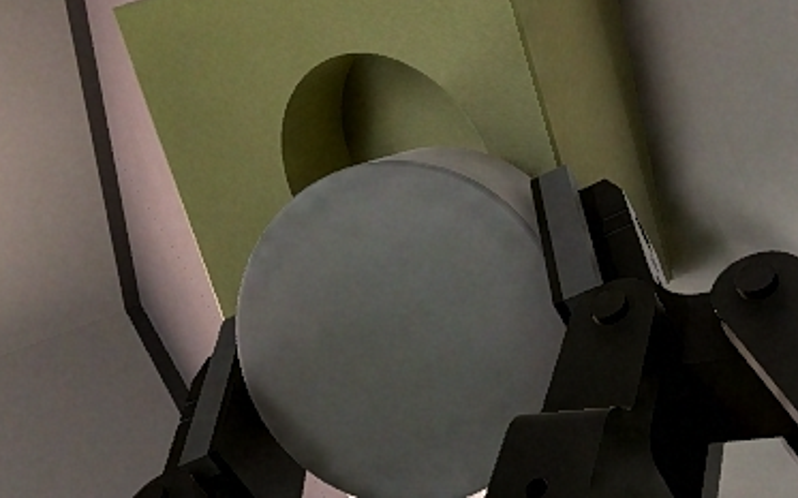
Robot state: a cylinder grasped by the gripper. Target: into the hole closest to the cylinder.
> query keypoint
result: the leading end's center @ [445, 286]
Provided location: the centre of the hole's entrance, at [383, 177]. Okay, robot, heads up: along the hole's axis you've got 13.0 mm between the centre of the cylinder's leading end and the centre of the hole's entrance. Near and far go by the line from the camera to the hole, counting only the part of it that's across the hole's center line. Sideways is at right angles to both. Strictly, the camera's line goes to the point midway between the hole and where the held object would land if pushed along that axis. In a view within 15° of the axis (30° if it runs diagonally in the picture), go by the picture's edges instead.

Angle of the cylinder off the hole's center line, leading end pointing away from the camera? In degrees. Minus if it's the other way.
+27
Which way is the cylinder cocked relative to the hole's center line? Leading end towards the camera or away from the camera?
away
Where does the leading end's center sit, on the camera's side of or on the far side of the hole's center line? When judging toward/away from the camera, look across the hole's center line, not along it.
camera's side
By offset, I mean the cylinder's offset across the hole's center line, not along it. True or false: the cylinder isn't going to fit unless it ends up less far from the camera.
False
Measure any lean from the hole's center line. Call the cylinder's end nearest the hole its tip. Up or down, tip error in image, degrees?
Down 2°
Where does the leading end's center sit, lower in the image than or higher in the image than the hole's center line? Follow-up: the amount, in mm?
24.6 mm lower
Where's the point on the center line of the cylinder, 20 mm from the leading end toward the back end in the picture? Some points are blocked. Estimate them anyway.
[421, 310]
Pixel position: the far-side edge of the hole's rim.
[315, 237]
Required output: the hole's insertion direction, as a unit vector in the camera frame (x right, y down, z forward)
[0.51, -0.30, 0.80]
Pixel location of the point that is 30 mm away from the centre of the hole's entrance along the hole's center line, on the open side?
[291, 241]
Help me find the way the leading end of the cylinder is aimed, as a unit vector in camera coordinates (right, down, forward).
[0.21, 0.01, 0.98]
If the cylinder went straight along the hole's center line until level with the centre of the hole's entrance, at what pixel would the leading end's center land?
[478, 256]
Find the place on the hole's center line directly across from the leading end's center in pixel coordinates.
[346, 203]
